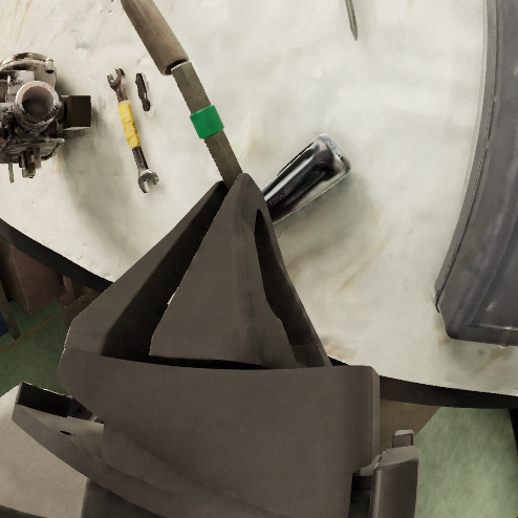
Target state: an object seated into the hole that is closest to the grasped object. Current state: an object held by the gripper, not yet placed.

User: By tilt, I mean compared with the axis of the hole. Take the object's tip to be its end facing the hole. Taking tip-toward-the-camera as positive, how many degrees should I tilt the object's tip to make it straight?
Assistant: -14 degrees

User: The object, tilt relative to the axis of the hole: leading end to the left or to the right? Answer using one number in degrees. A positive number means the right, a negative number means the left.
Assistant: +5

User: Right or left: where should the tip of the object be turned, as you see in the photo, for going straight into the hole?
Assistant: left

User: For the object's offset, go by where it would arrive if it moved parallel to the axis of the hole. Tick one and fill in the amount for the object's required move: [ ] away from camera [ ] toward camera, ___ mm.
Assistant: Away from camera, 2.0 mm

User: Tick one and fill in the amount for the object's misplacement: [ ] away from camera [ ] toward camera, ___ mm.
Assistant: Toward camera, 2.0 mm

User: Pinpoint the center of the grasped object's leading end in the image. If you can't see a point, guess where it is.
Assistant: (180, 65)

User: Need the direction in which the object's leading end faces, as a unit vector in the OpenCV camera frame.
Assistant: [-0.42, -0.87, -0.27]

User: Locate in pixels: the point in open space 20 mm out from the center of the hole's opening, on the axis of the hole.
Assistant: (201, 110)

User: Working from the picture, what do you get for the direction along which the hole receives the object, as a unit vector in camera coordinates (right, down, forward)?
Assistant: [-0.50, -0.86, -0.03]

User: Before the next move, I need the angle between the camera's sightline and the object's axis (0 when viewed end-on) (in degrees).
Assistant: 81°

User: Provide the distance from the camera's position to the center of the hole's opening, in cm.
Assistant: 11.7 cm

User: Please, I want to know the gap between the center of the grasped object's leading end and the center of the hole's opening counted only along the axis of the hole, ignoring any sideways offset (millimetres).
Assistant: 1.2 mm

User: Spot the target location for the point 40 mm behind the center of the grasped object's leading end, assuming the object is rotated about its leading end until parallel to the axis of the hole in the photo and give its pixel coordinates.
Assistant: (235, 158)

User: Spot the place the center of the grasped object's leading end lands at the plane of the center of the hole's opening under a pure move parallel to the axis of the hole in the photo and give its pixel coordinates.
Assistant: (178, 63)

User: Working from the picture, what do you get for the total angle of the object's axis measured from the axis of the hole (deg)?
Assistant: 15°
